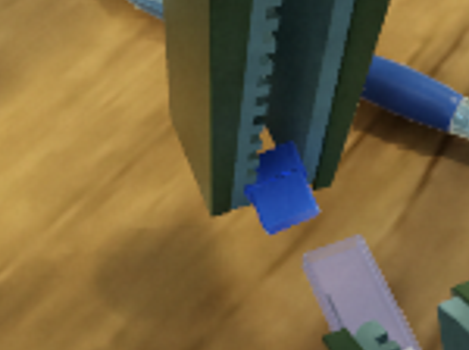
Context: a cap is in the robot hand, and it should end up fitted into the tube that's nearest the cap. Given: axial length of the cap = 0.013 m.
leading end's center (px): [292, 221]
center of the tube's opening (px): [331, 250]
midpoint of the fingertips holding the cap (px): [248, 146]
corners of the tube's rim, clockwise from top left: [305, 254], [358, 235], [356, 247], [304, 265]
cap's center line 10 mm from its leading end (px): [270, 171]
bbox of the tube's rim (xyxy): [304, 235, 358, 265]
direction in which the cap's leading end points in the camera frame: [0.32, 0.78, -0.53]
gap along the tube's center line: 3.3 mm
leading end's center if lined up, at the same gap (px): [323, 235]
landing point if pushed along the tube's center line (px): [300, 238]
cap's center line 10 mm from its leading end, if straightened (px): [270, 174]
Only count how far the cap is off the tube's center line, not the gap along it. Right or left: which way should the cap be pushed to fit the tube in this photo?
It should be pushed to the right.
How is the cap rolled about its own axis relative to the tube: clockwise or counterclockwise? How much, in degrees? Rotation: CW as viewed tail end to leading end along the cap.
clockwise, 13 degrees
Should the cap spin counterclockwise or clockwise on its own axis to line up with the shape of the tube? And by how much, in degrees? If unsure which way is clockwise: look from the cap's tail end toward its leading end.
counterclockwise, 13 degrees
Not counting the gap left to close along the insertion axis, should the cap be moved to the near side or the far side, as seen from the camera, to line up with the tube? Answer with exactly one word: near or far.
far
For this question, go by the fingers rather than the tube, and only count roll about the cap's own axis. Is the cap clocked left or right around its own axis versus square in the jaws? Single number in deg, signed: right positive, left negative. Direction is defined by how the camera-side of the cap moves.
-21
